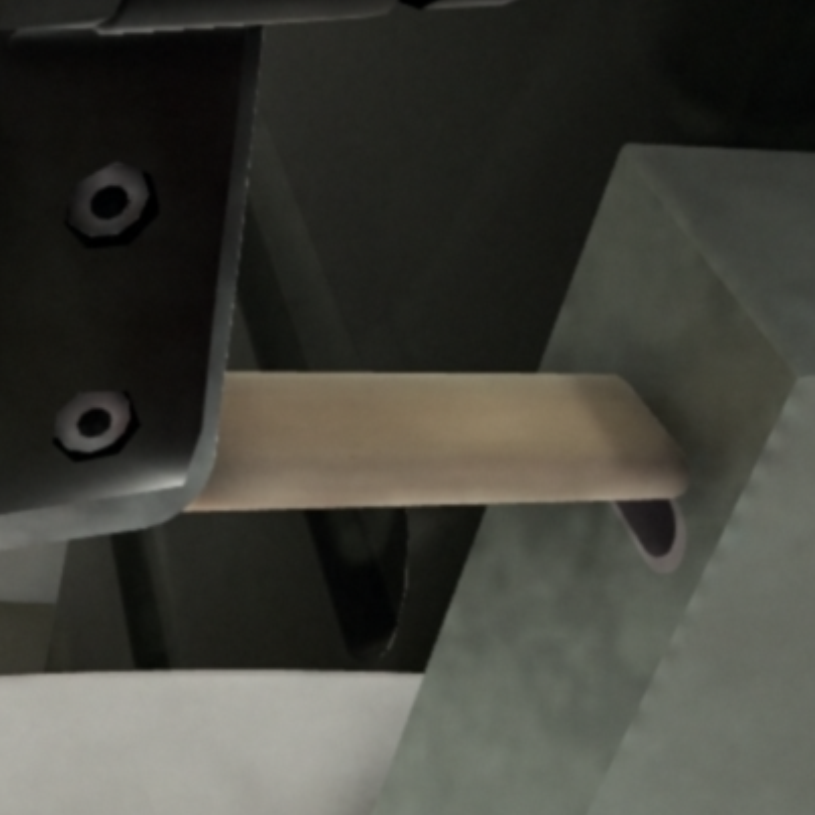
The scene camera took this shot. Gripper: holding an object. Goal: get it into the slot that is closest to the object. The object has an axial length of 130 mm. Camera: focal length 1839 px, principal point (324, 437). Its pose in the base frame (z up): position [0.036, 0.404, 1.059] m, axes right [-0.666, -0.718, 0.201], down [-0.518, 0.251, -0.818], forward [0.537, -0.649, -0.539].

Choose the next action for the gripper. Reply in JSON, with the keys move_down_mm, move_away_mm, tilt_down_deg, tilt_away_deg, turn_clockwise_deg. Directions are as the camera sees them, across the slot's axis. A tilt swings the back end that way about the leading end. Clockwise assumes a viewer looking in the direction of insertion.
{"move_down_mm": 4.7, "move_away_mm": 4.6, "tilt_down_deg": 1, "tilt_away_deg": 8, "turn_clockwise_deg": 0}

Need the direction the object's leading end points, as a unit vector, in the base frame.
[-0.30, -0.95, -0.10]

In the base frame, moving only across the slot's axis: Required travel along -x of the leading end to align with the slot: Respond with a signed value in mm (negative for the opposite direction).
-0.9

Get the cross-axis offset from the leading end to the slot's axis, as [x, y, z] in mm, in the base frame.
[0.9, -0.4, -6.5]

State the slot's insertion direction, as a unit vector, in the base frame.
[-0.41, -0.91, 0.00]

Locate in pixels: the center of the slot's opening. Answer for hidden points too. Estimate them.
(634, 490)

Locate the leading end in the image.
(650, 435)

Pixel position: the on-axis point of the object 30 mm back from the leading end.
(346, 435)

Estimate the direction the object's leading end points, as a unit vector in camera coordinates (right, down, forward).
[0.86, 0.00, 0.50]

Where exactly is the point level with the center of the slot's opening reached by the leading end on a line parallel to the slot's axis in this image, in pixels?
(661, 435)
